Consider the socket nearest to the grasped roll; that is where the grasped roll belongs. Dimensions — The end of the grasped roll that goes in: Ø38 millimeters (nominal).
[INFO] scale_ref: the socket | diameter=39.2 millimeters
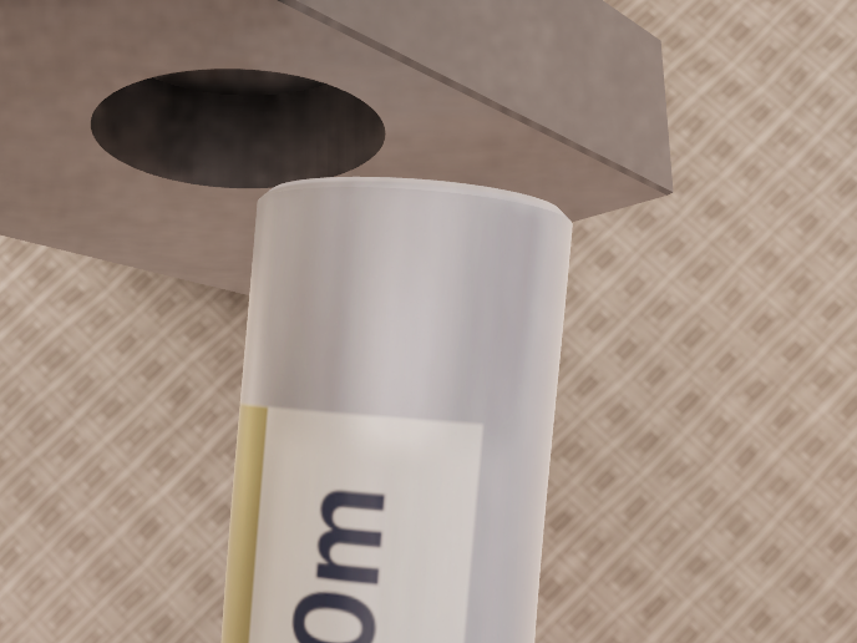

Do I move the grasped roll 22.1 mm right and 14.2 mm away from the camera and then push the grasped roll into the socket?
No. That move goes the wrong way. Swing the grasped roll's tail end 5° right and 11° towards the camera, pivoting on its leading end. Shift the grasped roll 22.1 mm left and 14.2 mm away from the camera. Then push it straight in.

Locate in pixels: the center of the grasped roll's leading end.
(415, 204)

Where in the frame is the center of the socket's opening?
(240, 136)

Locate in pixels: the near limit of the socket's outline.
(227, 68)

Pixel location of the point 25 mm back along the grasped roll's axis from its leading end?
(399, 411)

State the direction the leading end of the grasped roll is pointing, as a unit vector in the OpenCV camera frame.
[0.08, -1.00, 0.03]

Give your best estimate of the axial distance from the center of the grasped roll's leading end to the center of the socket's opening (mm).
15.1

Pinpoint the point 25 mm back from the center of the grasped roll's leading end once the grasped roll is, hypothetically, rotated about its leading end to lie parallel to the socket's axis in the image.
(421, 409)

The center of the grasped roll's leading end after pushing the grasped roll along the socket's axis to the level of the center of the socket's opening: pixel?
(411, 88)

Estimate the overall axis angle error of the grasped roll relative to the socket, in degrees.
12
